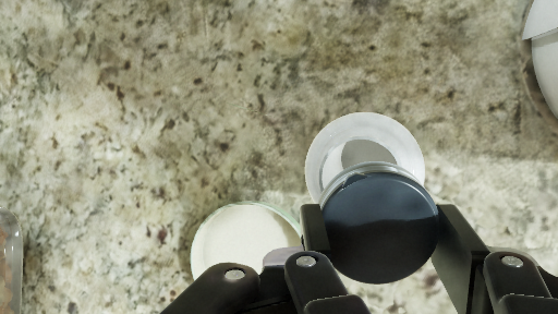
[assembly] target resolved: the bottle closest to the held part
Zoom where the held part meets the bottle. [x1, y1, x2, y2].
[270, 34, 550, 314]
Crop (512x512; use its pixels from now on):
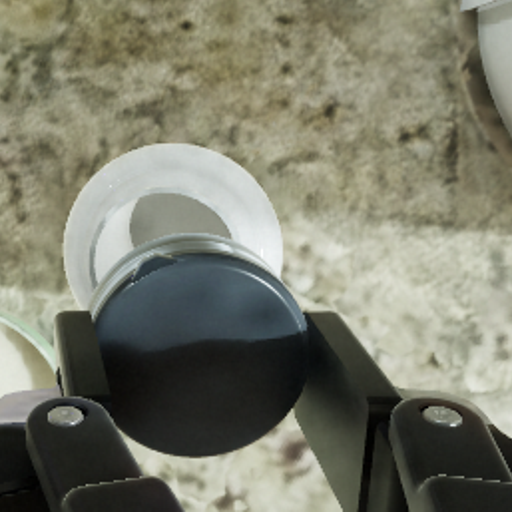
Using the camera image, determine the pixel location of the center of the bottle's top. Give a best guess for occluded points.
[165, 263]
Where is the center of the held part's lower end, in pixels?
[187, 331]
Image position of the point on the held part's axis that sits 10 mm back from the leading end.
[195, 352]
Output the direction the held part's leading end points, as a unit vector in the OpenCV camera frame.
[0.03, -0.27, 0.96]
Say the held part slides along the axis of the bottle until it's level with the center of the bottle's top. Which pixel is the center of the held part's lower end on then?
[188, 322]
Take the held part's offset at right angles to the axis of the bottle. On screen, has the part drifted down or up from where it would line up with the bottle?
Down
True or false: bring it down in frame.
False
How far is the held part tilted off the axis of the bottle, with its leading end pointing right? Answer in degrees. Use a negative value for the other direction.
-10
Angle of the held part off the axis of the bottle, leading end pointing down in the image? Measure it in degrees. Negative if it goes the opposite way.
-12
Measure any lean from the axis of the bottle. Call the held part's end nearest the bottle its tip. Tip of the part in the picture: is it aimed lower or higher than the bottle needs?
higher
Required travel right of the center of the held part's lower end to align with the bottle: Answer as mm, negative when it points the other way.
-4.9
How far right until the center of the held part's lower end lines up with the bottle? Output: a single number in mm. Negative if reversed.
-4.9
